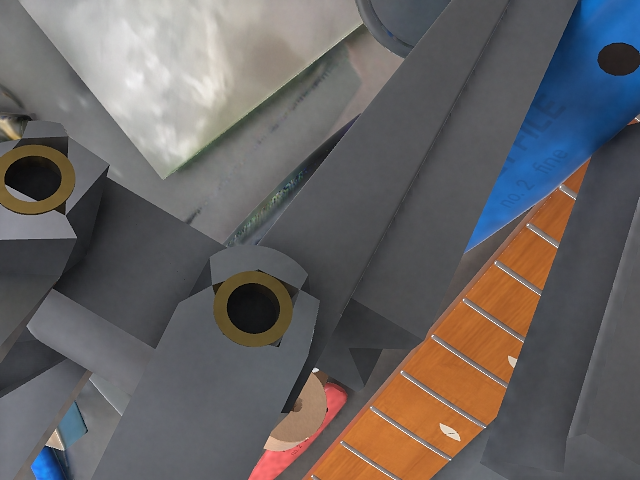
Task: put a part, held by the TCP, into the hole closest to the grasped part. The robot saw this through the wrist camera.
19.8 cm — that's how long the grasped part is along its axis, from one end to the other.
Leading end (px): (312,370)
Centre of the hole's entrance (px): (289,401)
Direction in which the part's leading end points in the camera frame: [-0.23, 0.41, 0.88]
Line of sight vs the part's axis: 18 deg
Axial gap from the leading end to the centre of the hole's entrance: 38 mm
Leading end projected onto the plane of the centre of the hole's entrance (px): (287,393)

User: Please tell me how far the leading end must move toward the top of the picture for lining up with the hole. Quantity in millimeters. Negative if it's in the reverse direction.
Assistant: -4

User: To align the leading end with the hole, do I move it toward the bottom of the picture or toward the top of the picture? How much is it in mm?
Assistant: 4 mm down

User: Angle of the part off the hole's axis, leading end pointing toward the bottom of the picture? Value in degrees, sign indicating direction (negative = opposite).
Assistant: -2

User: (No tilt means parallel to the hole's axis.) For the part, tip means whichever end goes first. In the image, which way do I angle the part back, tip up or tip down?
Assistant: Tip down
